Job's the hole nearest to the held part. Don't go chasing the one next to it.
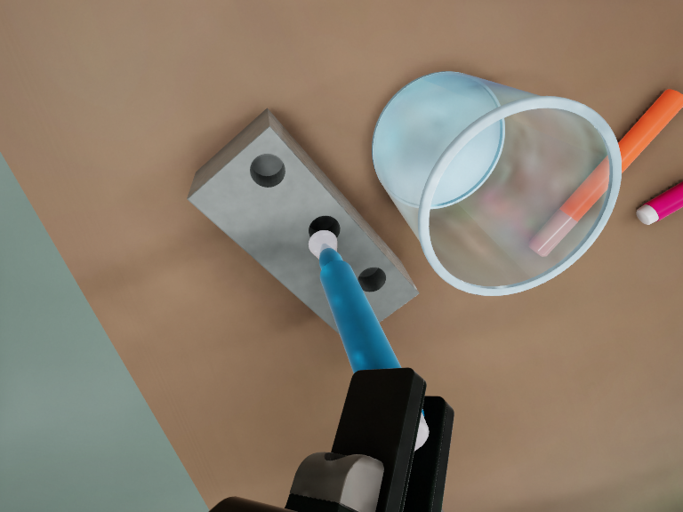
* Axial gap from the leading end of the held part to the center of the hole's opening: 10.8 mm
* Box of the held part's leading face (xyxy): [308, 229, 335, 254]
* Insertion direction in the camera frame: [-0.17, -0.49, 0.85]
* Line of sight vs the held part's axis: 27 deg
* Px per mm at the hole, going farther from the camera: 1.7
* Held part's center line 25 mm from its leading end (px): (331, 264)
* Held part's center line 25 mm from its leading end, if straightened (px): (329, 266)

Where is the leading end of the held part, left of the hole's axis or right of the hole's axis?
Left

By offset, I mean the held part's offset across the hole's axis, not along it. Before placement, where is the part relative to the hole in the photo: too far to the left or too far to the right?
It's too far to the left.
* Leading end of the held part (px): (322, 241)

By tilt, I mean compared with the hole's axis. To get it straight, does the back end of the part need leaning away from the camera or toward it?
Away from the camera

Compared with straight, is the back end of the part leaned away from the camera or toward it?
Toward the camera
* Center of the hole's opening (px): (324, 230)
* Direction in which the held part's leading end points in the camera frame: [-0.22, -0.45, 0.87]
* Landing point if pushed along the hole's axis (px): (319, 232)
